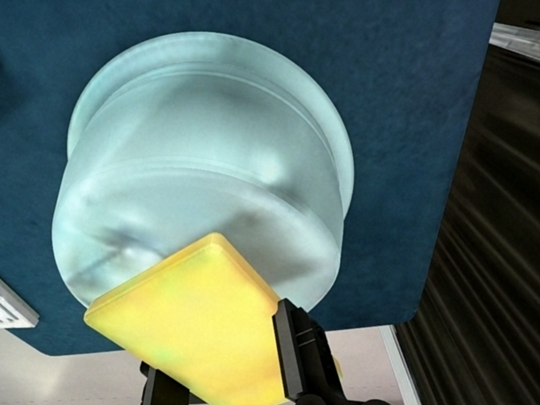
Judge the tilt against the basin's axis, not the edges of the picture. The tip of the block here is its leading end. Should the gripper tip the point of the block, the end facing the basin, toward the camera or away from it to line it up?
Toward the camera
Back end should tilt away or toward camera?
away
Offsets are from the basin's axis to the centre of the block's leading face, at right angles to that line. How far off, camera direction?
31 mm too close to the camera.
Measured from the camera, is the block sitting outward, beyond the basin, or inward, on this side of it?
Inward
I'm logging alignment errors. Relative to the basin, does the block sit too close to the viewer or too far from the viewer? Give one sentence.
It sits too close to the viewer.
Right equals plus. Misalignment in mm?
20 mm
